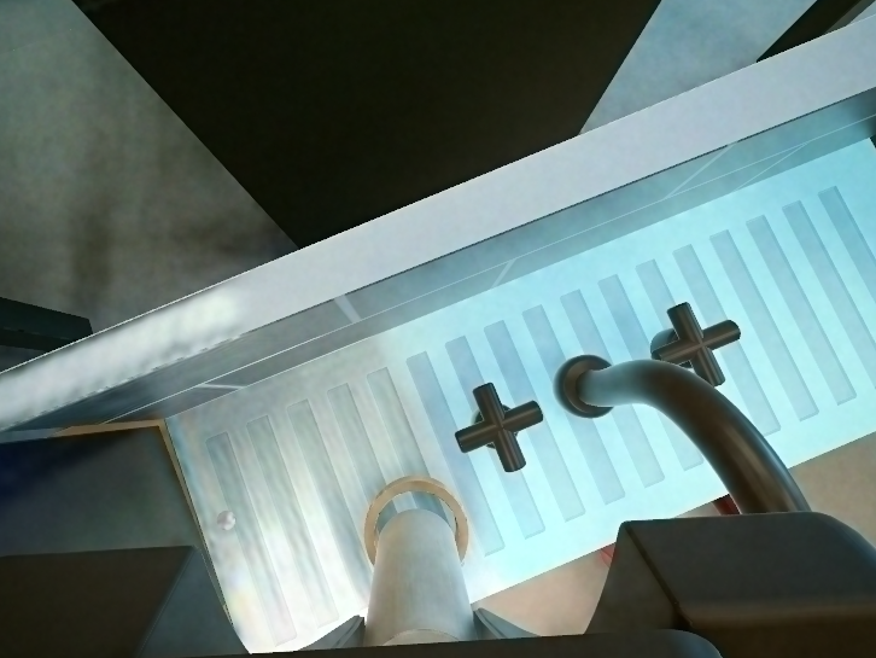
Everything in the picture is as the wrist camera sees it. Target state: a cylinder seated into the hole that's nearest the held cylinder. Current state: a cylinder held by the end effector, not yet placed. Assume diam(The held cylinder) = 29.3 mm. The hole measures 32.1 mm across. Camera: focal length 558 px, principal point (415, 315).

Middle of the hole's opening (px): (416, 534)
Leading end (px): (416, 547)
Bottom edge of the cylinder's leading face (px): (416, 587)
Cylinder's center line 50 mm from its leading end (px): (419, 612)
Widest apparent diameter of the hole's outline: 89 px
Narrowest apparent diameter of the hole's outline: 84 px
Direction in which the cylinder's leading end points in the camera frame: [-0.01, 0.05, 1.00]
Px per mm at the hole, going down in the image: 2.7
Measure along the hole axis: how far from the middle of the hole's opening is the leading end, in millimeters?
Hard to tell from nearly end-on: about 0 to 16 mm. A side view would settle it.
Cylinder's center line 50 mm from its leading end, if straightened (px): (417, 594)
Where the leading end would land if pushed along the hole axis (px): (416, 544)
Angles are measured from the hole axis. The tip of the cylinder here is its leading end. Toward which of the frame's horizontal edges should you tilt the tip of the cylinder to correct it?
Toward the bottom edge
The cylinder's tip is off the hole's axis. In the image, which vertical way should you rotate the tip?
Down
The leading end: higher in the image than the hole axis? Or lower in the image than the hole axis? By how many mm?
Lower, 3.6 mm
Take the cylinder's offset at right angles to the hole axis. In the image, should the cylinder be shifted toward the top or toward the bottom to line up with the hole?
Toward the top
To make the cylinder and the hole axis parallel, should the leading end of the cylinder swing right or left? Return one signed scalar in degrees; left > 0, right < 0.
-0.7
